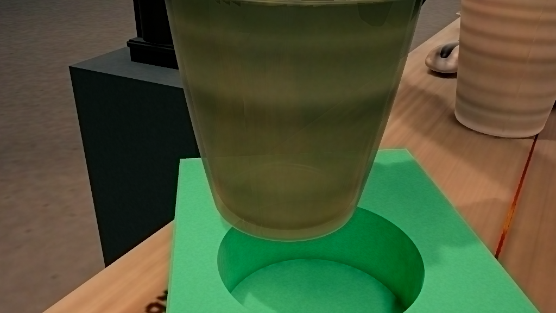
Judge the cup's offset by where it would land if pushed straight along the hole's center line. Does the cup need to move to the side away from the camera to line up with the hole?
No

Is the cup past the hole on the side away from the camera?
Yes

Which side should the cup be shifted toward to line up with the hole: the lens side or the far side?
the lens side

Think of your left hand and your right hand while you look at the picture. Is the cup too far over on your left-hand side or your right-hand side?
It's too far over on the left-hand side.

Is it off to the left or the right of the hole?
left

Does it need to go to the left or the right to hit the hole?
right
